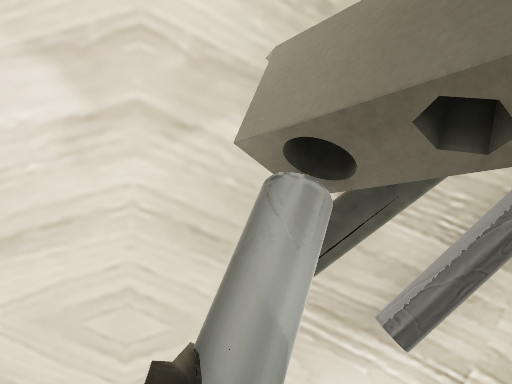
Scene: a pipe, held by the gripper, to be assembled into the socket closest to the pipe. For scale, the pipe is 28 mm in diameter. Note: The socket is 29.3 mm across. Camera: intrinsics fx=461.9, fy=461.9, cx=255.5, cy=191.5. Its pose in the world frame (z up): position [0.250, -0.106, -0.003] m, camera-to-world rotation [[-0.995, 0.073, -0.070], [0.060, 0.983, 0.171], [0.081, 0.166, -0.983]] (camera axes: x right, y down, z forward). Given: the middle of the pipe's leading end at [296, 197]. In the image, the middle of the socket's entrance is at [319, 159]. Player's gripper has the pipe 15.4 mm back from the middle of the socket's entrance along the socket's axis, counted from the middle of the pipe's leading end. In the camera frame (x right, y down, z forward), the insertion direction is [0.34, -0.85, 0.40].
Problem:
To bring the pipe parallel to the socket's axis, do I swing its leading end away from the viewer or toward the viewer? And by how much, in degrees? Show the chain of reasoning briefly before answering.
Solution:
If it were straight, the pipe would be seen about 66° from end-on
It's seen about 50° from end-on
Its back end leans 66 - 50 = 16° toward the viewer, so its leading end points away from the viewer
=> toward, 16°
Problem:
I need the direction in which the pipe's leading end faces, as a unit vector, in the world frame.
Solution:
[-0.40, -0.57, -0.71]
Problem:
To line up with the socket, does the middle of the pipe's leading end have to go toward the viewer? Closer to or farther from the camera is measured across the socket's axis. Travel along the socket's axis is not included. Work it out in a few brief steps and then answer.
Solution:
Leading end at [296, 197], socket at [319, 159]
Gap along the axis ≈ 15.4 mm
Pushed straight in, it lands at [308, 164]
Its miss has a component of 7.7 px away from the viewer
Scale that way ≈ 1.26 px/mm
Offset = 7.7 / 1.26 = 6.1 mm
=> yes
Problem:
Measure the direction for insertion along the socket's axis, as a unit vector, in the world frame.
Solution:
[-0.43, -0.75, -0.50]
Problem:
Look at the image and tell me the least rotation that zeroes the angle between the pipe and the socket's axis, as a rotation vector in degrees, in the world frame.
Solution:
[-14, 6, 3]
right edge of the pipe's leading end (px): [331, 209]
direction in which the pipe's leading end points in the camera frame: [0.31, -0.71, 0.63]
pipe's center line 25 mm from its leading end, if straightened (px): [275, 257]
